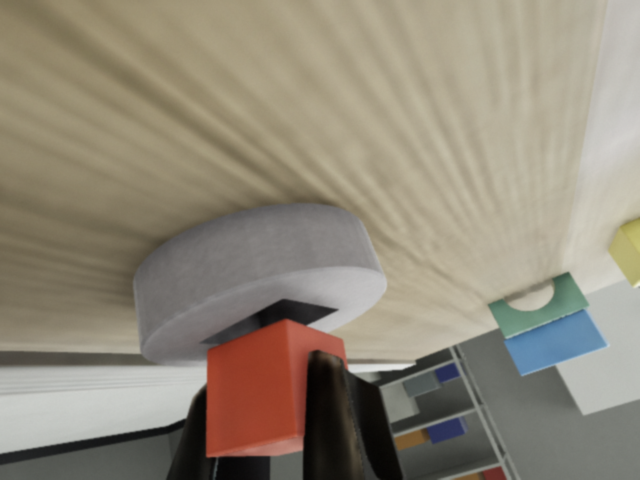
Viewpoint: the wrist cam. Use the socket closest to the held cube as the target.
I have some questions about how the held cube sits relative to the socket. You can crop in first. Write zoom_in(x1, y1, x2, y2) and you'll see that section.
zoom_in(150, 250, 380, 480)
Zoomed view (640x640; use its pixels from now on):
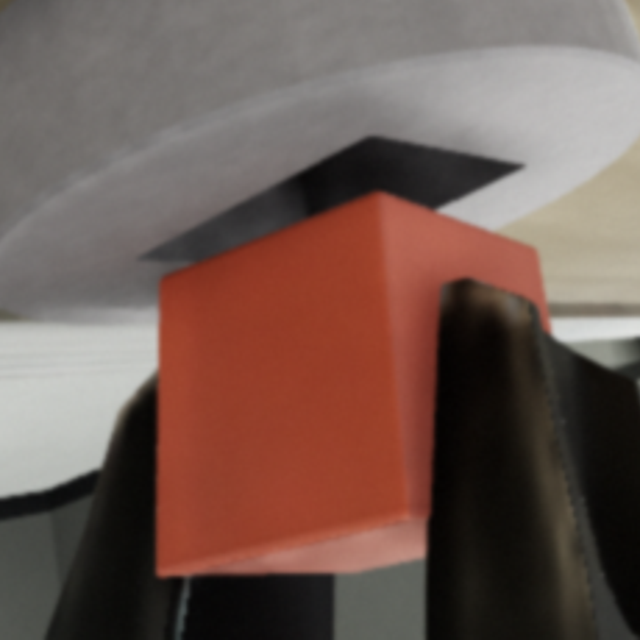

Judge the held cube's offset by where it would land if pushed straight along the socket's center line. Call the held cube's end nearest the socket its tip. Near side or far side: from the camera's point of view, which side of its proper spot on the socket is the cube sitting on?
Far side

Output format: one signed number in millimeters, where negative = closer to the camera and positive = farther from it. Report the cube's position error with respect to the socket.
2

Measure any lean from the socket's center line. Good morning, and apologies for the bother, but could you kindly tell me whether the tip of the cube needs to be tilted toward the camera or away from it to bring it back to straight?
Toward

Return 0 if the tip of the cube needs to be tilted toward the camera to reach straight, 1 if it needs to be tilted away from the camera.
0

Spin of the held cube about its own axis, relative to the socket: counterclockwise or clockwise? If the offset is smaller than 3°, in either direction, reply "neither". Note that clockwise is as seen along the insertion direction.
neither

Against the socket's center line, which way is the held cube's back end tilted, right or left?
left

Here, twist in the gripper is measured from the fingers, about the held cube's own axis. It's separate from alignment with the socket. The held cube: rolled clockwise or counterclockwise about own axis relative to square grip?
counterclockwise

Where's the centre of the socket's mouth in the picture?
(341, 210)

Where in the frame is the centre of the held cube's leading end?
(355, 260)

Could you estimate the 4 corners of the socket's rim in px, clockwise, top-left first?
(131, 260), (370, 134), (528, 165), (320, 265)

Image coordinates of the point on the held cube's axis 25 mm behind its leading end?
(376, 515)

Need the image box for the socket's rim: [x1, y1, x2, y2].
[131, 134, 528, 265]

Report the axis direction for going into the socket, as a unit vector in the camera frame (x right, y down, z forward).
[-0.29, -0.86, 0.42]

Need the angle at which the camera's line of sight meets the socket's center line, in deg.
74°

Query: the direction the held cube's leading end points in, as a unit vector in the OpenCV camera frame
[-0.13, -0.84, 0.52]

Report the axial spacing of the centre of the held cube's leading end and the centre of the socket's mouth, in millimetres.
5 mm

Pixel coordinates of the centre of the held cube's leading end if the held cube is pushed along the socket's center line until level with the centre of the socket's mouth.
(343, 214)

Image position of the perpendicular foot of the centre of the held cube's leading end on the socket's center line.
(353, 256)
